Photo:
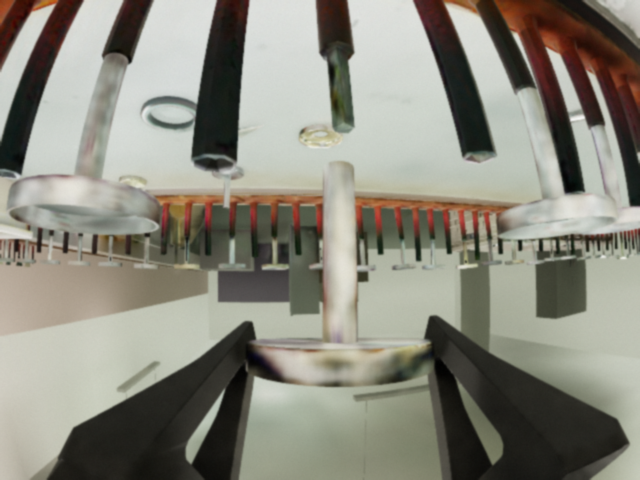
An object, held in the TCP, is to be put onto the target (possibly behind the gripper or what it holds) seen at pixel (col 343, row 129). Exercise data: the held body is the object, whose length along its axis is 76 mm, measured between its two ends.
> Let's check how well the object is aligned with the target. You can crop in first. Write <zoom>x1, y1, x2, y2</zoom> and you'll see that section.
<zoom>260, 50, 430, 220</zoom>
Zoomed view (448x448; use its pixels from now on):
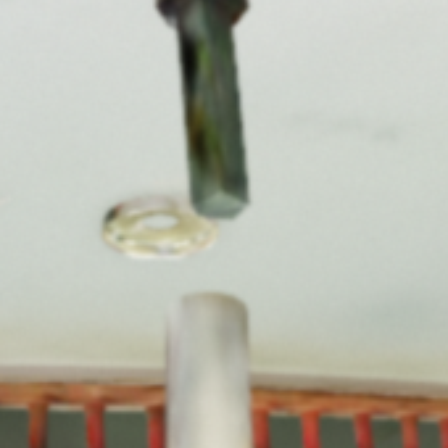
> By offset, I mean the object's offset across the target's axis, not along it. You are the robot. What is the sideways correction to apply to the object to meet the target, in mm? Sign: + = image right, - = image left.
+2.7 mm
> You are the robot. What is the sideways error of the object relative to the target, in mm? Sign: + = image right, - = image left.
-2.7 mm
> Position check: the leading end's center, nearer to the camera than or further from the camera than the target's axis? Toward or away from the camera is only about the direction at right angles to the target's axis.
further
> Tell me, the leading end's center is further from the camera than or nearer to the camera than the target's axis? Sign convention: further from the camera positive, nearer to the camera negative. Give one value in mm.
4.8
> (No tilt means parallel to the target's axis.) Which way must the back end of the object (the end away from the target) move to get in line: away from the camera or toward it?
Away from the camera
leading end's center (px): [206, 311]
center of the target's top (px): [220, 210]
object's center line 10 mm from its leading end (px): [207, 371]
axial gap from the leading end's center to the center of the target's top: 14.8 mm
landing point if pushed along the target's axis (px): [203, 224]
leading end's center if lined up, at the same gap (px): [224, 300]
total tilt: 8.0°
